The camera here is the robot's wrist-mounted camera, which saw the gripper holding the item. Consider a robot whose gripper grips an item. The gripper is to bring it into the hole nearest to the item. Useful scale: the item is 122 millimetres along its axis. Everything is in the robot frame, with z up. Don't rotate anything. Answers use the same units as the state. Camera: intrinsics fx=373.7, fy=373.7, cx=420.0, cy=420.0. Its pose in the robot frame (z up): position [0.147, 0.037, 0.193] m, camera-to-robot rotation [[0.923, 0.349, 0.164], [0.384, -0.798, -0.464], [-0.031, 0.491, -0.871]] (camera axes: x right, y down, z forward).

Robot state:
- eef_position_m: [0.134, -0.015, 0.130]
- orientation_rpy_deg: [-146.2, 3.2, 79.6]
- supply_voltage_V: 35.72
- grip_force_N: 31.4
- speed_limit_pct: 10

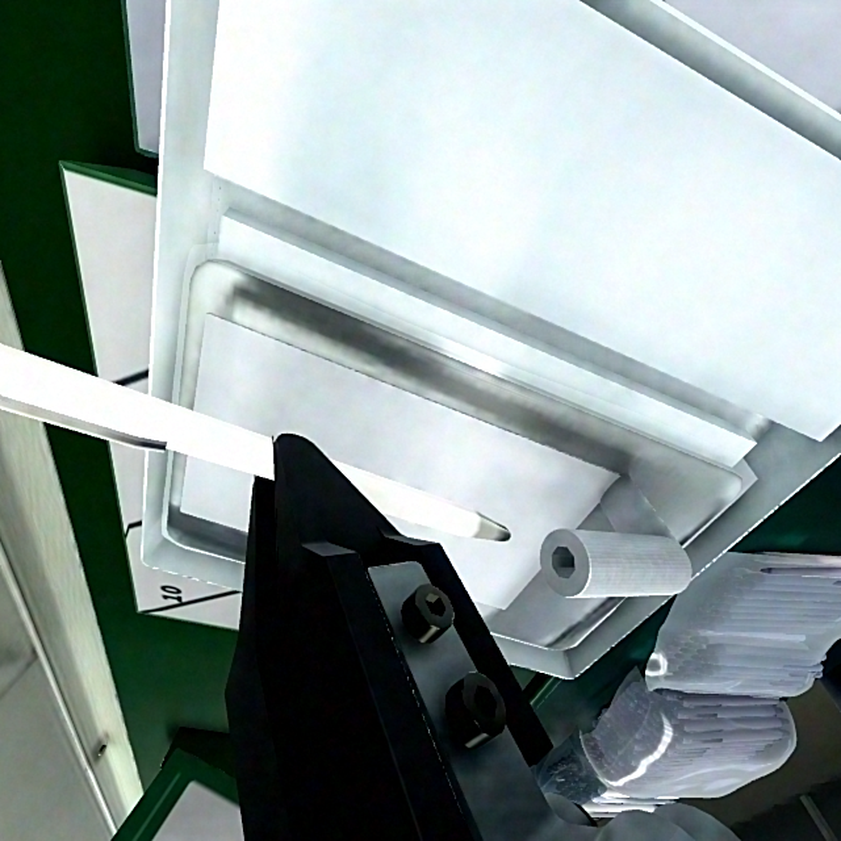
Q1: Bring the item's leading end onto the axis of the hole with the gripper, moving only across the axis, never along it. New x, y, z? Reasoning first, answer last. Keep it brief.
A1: Now at [0.134, -0.015, 0.130]
Move by [0.001, -0.007, 0.003]
x: 0.134 + 0.001 = 0.135
y: -0.015 - 0.007 = -0.022
z: 0.130 + 0.003 = 0.133
Answer: [0.135, -0.022, 0.133]
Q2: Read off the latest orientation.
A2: [-146.2, 3.2, 79.6]
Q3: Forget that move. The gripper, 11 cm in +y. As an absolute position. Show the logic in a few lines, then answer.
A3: Now at [0.134, -0.015, 0.130]
Move by [0.000, 0.110, 0.000]
x: 0.134 + 0.000 = 0.134
y: -0.015 + 0.110 = 0.095
z: 0.130 + 0.000 = 0.130
Answer: [0.134, 0.095, 0.130]
